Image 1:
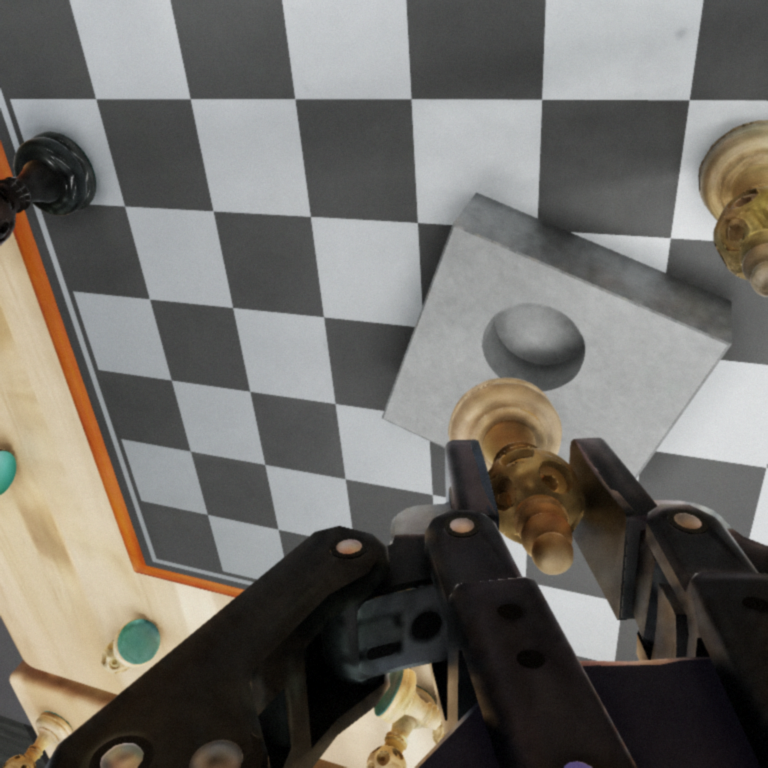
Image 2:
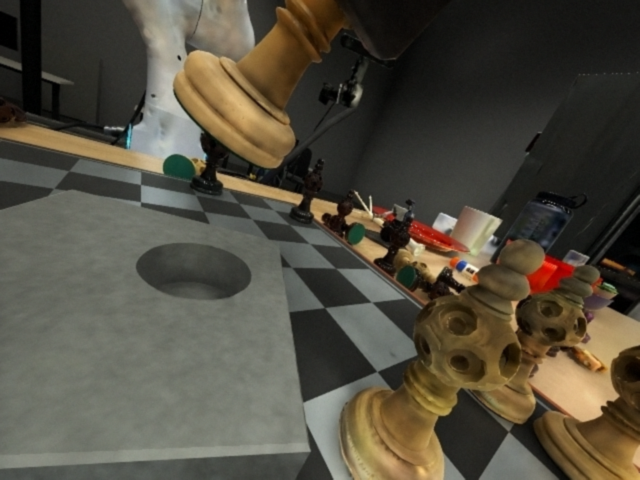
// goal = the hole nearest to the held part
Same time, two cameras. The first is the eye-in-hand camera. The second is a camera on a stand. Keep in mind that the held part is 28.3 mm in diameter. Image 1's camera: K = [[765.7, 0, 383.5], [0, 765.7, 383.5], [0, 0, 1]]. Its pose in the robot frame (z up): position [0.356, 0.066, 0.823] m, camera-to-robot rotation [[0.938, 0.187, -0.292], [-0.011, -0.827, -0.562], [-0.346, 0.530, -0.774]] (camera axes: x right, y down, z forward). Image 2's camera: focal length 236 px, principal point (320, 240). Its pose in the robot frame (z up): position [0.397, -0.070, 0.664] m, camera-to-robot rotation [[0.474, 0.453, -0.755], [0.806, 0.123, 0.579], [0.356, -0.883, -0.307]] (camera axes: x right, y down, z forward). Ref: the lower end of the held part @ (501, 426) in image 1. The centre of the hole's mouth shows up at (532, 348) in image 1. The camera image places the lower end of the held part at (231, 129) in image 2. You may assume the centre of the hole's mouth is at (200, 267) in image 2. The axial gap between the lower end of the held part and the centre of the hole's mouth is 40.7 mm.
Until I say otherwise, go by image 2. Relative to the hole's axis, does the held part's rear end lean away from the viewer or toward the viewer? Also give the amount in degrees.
Toward, 16 degrees

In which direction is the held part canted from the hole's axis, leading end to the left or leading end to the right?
Left
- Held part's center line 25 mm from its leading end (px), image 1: (515, 466)
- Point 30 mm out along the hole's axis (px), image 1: (510, 402)
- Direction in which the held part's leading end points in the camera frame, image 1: [0.02, -0.32, 0.95]
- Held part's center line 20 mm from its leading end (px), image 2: (281, 58)
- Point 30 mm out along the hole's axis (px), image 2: (223, 171)
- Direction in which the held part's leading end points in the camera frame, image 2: [-0.69, 0.62, 0.36]
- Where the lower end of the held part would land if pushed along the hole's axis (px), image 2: (199, 266)
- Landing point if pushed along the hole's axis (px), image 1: (532, 349)

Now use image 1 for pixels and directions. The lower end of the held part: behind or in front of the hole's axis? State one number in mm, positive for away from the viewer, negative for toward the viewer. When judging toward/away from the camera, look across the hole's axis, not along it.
0.5
